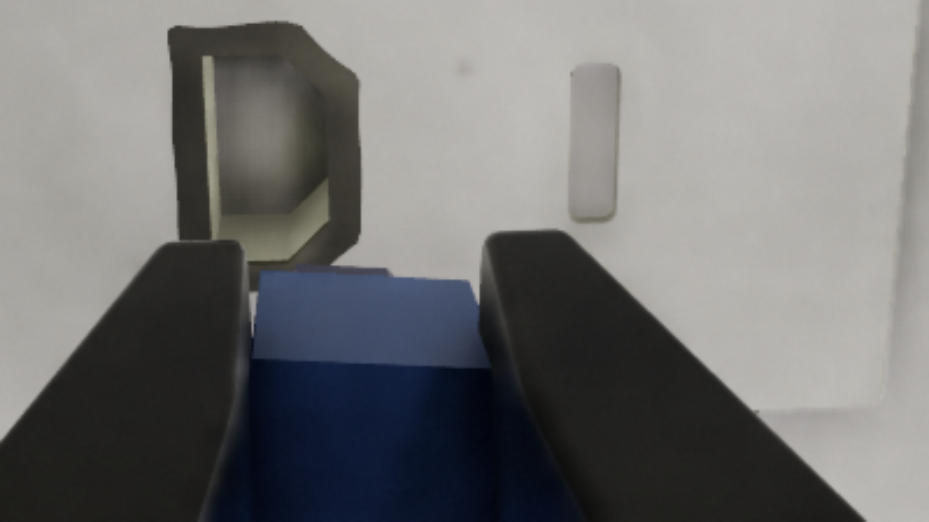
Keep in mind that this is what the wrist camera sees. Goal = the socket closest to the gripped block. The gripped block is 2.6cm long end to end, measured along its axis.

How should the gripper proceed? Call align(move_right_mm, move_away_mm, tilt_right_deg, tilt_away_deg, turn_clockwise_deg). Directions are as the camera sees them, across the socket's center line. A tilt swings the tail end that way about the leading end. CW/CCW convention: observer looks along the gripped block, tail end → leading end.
align(-6.5, -3.9, 0, 9, 0)

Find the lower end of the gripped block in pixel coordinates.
(349, 391)

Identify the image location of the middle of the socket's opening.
(266, 162)

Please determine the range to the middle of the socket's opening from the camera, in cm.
13.1 cm

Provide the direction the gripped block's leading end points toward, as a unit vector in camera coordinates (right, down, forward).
[-0.09, -0.16, 0.98]

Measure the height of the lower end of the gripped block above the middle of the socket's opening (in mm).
32

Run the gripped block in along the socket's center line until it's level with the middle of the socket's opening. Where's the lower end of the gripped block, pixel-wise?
(343, 208)
